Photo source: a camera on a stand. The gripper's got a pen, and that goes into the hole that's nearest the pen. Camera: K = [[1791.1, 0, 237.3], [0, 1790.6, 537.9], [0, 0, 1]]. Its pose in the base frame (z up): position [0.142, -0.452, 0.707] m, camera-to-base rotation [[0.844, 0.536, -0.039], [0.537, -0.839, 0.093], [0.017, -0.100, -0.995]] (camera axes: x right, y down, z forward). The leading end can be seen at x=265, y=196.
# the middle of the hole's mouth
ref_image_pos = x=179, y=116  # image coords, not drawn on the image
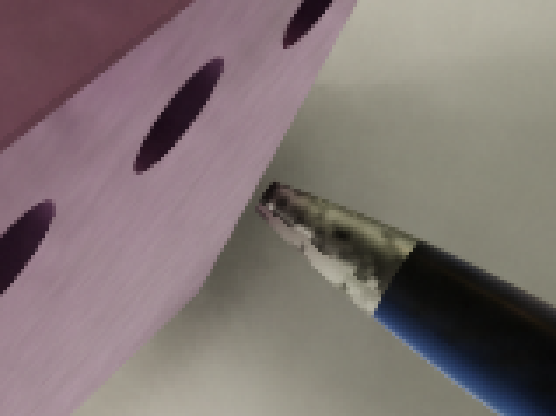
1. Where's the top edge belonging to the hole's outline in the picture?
x=222, y=58
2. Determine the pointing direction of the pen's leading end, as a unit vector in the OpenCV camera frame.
[-0.84, -0.54, 0.07]
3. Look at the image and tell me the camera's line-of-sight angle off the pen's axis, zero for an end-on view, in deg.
81
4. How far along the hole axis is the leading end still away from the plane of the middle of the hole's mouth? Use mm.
11 mm
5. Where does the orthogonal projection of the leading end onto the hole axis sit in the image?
x=272, y=191
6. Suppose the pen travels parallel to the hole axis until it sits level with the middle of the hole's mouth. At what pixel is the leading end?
x=170, y=120
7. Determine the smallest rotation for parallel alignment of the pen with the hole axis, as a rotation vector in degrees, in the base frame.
[0, 2, -6]
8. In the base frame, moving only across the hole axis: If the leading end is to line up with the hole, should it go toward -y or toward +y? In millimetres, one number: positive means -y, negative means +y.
-1
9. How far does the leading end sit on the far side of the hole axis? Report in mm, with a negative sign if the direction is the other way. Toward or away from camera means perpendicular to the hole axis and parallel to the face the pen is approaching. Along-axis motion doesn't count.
-2
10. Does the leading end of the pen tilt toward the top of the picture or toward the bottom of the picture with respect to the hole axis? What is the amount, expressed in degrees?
6° down
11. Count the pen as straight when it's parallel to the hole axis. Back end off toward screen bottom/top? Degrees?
Toward screen top, 6°
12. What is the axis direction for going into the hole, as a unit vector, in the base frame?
[-0.99, 0.12, 0.00]
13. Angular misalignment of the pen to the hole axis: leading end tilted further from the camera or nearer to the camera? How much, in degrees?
0°
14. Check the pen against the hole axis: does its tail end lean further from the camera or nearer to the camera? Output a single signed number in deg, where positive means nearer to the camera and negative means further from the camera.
0
